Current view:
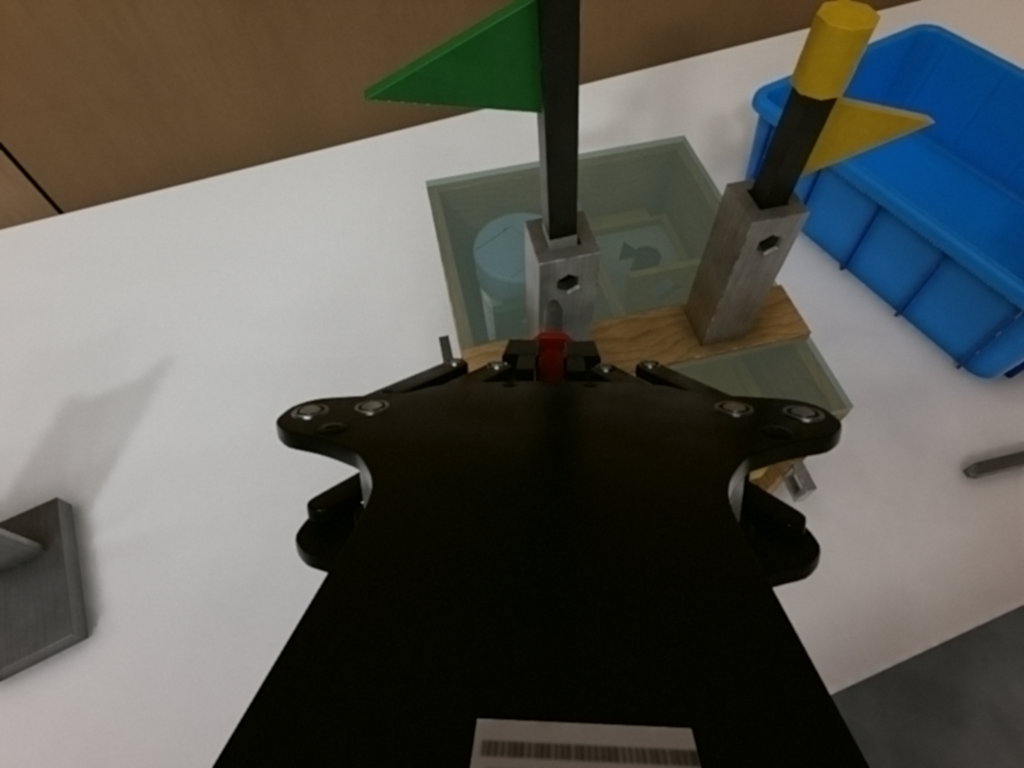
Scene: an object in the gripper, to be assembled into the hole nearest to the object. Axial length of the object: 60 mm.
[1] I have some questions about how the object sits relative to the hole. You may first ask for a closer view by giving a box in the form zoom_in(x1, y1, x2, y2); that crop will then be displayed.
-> zoom_in(480, 250, 630, 400)
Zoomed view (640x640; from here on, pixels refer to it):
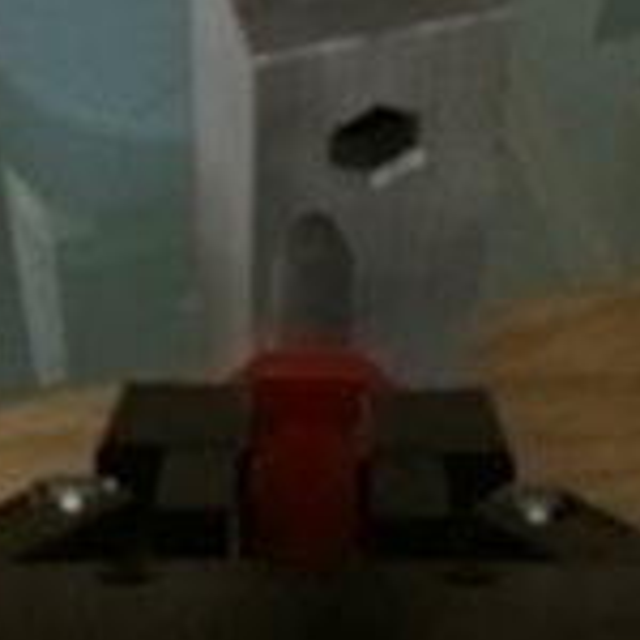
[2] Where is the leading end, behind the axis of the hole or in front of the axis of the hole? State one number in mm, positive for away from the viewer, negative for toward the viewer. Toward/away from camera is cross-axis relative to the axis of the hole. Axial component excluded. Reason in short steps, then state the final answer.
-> Leading end at x=315, y=227, hole at x=377, y=146
Gap along the axis ≈ 3.8 mm
Pushed straight in, it lands at x=302, y=190
Its miss has a component of 16.1 px away from the viewer
Scale that way ≈ 8.21 px/mm
Offset = 16.1 / 8.21 = 2.0 mm
Answer: 2.0
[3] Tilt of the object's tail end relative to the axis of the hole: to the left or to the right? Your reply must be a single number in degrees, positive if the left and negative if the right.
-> 11
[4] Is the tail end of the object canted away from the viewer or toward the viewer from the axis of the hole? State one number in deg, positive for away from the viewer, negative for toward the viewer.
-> -21
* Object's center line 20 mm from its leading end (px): x=310, y=382
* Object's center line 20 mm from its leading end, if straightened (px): x=385, y=433
